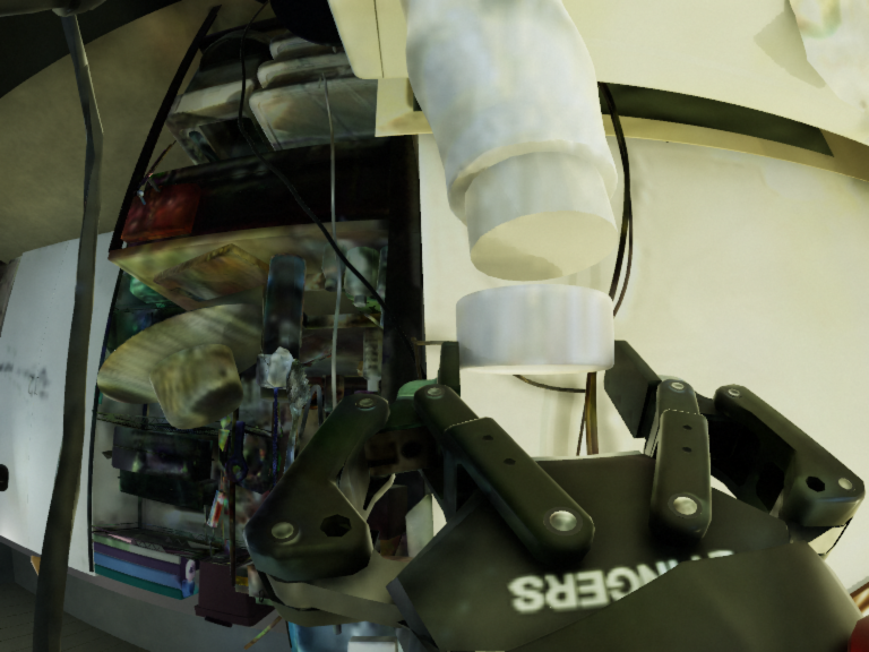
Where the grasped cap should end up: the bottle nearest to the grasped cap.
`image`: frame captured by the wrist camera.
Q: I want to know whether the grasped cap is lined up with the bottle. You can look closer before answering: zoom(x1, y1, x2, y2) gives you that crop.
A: zoom(330, 100, 650, 420)
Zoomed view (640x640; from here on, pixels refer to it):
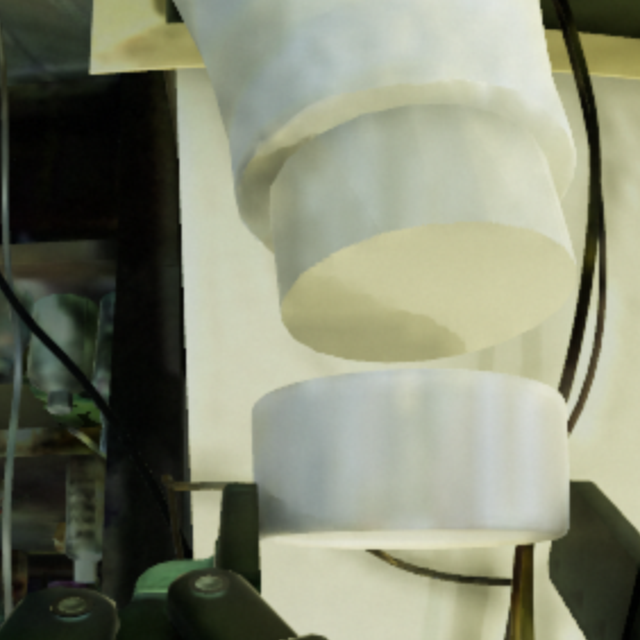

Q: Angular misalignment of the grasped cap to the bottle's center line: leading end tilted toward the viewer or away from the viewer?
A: toward

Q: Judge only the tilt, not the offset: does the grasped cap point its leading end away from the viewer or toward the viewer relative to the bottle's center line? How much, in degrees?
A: 7° toward

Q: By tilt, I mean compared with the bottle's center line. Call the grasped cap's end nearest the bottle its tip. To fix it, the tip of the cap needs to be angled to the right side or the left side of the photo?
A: It needs to be angled to the left side.

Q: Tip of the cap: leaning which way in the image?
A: Right

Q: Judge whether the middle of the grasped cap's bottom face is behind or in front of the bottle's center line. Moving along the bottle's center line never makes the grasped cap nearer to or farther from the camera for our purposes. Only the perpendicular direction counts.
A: behind

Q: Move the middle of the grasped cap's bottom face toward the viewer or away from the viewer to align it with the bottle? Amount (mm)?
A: 16.6 mm toward

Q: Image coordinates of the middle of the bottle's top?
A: [431, 302]

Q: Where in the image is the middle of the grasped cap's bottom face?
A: [408, 405]

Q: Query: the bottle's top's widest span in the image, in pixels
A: 299

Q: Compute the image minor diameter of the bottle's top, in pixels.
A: 134

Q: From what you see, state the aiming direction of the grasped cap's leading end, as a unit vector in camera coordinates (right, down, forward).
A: [0.01, -0.99, 0.16]

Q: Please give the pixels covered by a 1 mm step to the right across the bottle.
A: 5.4

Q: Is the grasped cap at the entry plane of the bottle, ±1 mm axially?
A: no

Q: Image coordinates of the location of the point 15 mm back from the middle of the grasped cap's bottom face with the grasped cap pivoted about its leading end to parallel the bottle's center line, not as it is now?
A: [418, 479]

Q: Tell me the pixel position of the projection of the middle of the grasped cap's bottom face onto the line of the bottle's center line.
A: [443, 368]
